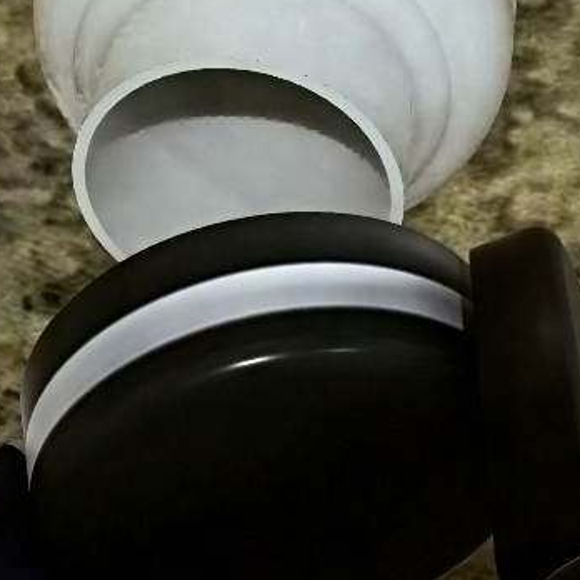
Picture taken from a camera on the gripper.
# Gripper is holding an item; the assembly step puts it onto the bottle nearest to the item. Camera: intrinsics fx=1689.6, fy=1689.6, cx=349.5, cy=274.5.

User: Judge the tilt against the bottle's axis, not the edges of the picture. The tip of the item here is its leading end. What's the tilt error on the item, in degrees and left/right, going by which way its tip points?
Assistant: 18° left
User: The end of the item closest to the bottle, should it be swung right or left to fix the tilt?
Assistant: It should be swung right.
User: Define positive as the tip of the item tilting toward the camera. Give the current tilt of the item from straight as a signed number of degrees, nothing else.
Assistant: 3
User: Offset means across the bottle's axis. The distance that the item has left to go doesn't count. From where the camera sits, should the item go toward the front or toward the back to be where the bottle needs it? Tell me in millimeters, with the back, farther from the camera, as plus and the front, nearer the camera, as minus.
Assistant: +2 mm
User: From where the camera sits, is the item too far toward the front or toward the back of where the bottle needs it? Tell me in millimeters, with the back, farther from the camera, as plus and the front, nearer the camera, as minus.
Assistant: -2 mm
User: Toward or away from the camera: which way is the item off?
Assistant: Toward the camera
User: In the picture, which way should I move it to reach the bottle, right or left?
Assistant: left
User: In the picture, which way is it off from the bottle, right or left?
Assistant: right
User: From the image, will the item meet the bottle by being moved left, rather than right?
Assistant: Yes
